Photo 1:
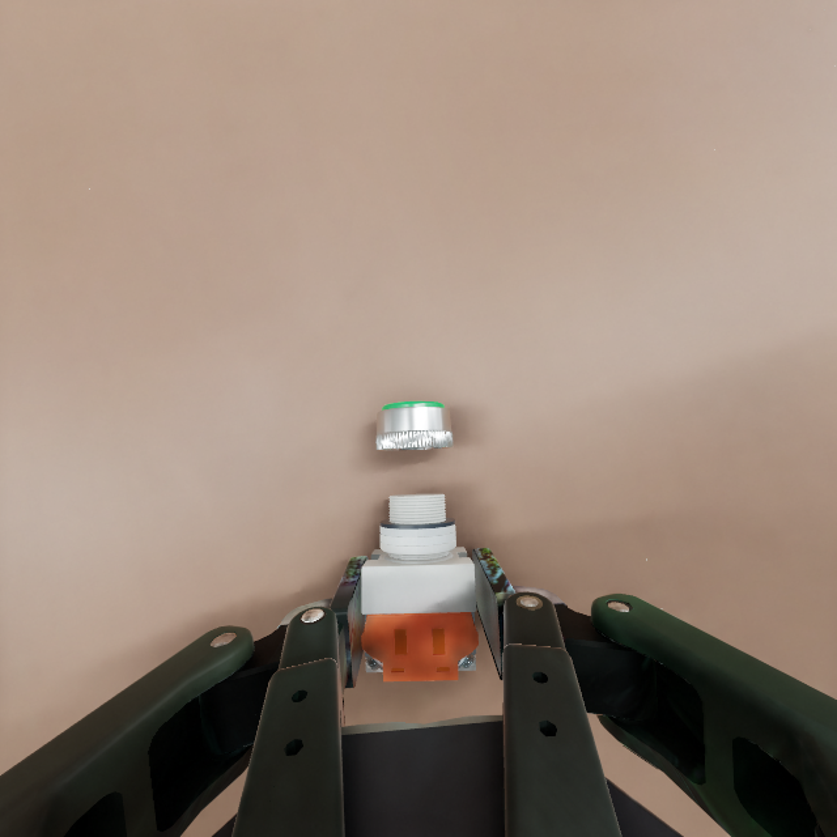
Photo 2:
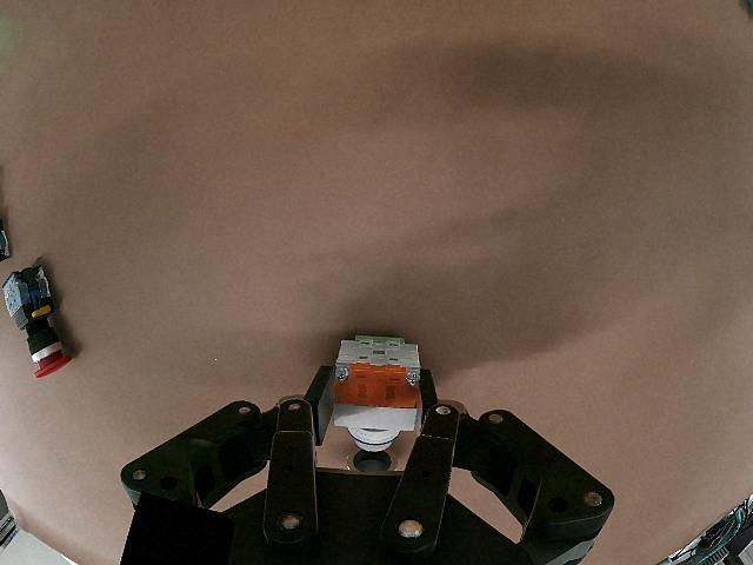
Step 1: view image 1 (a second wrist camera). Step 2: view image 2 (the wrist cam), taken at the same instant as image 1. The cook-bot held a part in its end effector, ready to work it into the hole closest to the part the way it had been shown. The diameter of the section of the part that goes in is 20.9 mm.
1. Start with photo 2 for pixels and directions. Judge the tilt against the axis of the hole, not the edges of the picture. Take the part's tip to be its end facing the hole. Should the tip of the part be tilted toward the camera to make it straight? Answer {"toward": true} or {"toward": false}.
{"toward": true}

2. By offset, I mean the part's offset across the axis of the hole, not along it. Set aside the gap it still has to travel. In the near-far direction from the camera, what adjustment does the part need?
Move it nearer the camera.
